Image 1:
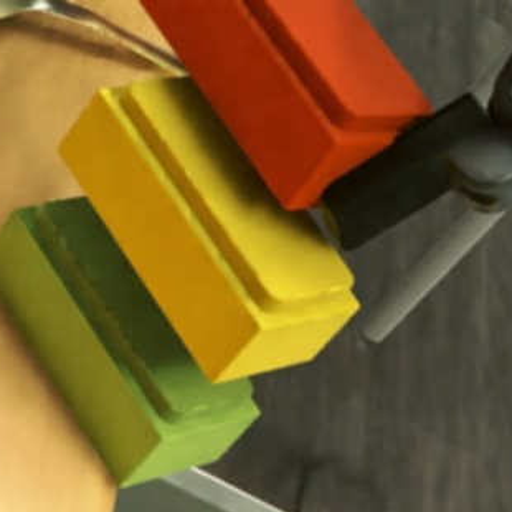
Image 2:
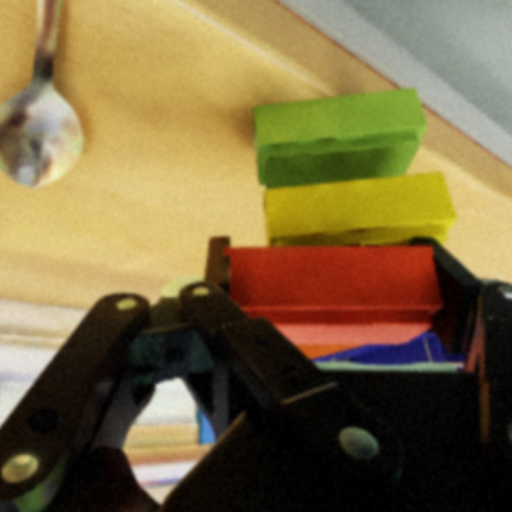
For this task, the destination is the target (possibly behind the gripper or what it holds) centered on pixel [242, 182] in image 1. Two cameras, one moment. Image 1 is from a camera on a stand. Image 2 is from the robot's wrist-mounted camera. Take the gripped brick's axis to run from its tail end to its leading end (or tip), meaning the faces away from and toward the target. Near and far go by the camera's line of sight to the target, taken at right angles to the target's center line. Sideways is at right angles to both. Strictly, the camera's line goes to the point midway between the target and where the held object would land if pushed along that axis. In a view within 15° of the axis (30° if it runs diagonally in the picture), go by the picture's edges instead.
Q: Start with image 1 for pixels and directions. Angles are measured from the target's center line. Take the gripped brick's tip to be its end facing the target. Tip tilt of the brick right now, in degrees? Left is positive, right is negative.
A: -3°
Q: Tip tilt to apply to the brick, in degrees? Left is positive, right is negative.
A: +3°
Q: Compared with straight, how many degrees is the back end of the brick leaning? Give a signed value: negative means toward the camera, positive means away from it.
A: +2°
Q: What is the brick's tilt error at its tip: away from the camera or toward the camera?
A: The tip is off by 2° toward the camera.
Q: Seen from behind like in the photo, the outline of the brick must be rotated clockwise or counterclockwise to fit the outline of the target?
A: counterclockwise
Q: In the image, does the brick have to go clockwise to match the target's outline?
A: No.
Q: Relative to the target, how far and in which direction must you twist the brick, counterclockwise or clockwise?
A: Twist it 5° counterclockwise.
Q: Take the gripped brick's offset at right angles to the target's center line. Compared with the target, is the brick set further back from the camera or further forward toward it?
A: Further back
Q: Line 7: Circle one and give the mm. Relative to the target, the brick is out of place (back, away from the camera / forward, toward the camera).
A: Back, away from the camera, 19.8 mm
